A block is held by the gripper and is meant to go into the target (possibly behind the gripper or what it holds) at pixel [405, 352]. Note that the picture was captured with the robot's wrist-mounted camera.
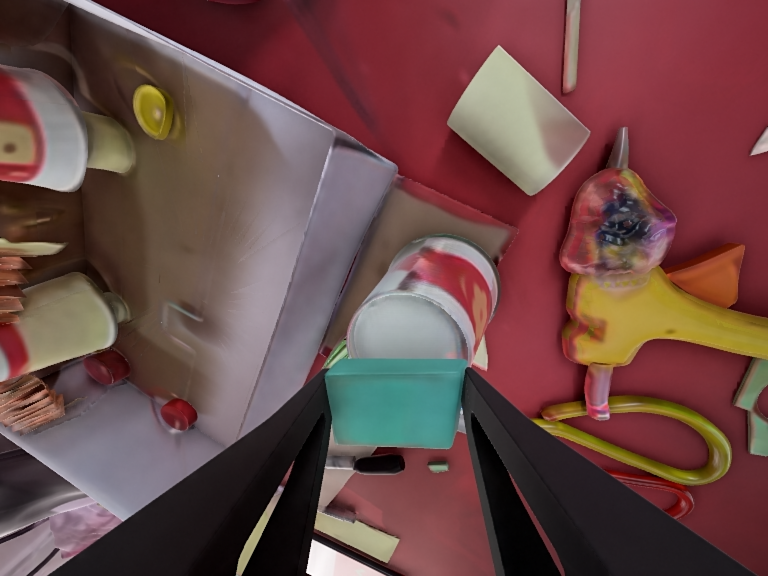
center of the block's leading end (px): (401, 396)
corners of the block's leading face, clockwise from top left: (335, 356), (468, 357), (457, 430), (346, 428)
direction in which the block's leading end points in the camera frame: [0.04, -0.49, 0.87]
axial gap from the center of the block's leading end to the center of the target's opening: 13.0 mm
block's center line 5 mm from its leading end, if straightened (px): (398, 406)
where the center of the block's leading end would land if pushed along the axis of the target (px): (408, 376)
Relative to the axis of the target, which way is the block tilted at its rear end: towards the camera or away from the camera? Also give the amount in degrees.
away, 5 deg
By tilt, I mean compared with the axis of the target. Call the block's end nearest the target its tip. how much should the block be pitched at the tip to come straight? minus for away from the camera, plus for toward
-5°
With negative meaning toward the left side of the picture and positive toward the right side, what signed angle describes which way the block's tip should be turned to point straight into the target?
+16°
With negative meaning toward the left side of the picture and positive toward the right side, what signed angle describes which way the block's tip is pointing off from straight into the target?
-16°
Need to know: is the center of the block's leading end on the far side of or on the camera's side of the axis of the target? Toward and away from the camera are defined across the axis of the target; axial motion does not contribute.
far side
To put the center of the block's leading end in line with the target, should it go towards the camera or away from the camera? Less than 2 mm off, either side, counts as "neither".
towards
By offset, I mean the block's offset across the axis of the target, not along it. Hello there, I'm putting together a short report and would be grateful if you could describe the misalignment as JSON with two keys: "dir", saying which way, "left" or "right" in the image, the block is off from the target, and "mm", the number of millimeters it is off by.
{"dir": "right", "mm": 4.3}
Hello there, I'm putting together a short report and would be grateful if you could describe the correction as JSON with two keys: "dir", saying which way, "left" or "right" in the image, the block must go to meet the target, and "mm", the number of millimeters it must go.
{"dir": "left", "mm": 4.3}
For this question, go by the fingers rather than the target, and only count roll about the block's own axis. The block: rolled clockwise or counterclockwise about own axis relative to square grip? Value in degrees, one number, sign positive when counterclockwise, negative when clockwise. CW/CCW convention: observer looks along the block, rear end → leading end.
-1
